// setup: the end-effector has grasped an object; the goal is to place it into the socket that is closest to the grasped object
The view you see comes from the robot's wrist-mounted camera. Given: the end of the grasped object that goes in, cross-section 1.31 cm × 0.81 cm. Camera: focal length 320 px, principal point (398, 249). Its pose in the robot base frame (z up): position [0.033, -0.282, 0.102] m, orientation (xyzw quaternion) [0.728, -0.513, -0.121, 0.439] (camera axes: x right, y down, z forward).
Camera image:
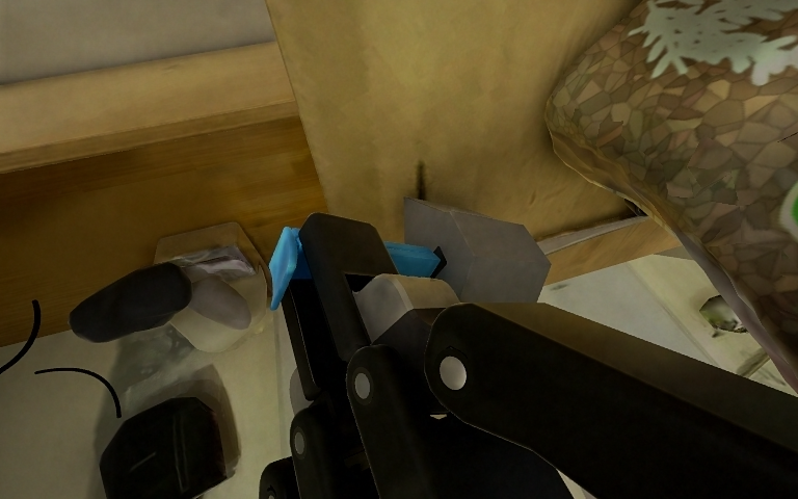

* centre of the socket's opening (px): (433, 265)
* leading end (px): (426, 267)
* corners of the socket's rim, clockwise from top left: (438, 244), (447, 263), (428, 285), (421, 267)
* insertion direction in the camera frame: [0.85, 0.09, 0.52]
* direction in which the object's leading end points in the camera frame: [0.71, 0.09, 0.70]
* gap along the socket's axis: 3.2 mm
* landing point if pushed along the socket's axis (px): (433, 267)
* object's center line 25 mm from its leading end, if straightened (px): (365, 262)
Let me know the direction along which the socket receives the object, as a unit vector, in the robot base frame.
[0.00, -1.00, 0.00]
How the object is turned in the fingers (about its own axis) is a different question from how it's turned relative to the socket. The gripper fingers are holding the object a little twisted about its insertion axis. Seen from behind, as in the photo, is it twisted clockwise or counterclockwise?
Counterclockwise
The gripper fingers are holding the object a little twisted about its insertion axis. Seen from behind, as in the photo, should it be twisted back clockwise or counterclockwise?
Clockwise
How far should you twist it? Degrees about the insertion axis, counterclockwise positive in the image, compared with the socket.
-14
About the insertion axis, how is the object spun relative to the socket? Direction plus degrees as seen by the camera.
CCW 14°
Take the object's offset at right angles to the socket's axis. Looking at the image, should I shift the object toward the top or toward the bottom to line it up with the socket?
Shift it toward the top of the image.
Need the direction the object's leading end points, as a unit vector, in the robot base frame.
[-0.18, -0.97, -0.15]
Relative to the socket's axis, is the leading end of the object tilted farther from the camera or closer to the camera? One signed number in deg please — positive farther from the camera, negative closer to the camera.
13
